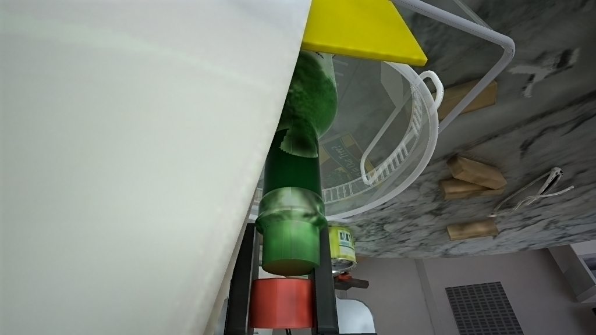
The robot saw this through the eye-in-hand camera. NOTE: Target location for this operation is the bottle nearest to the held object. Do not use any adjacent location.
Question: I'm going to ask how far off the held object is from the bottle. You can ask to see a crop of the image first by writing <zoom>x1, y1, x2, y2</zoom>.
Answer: <zoom>200, 215, 320, 335</zoom>
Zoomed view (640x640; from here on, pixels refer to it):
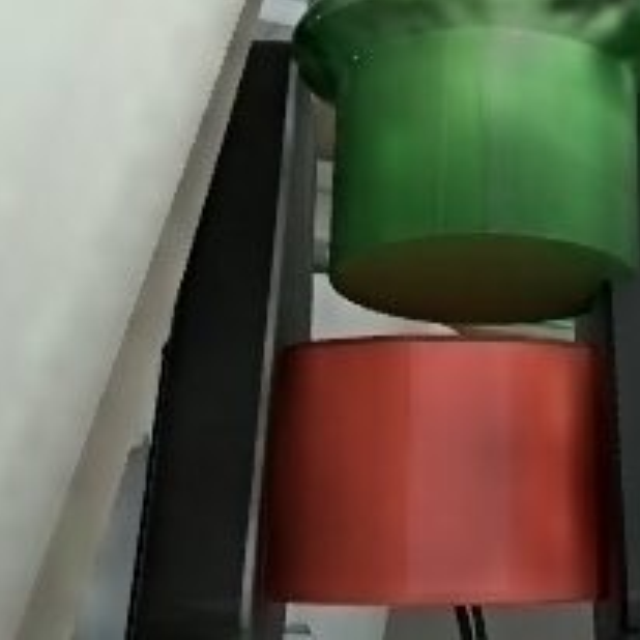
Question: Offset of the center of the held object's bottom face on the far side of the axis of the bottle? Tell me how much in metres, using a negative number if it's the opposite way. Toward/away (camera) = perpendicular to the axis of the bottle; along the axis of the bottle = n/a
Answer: 0.008
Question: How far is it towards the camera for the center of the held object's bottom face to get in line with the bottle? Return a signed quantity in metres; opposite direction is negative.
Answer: 0.008
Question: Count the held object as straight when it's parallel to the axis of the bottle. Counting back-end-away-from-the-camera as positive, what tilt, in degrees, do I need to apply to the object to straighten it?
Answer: -8 degrees
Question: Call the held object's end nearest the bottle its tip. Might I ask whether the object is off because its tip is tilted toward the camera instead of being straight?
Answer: Yes
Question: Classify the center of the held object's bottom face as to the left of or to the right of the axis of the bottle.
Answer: left
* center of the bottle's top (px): (484, 284)
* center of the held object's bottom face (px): (443, 353)
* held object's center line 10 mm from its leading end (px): (439, 519)
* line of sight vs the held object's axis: 84°
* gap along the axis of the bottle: 0.002 m
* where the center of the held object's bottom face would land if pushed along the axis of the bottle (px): (444, 320)
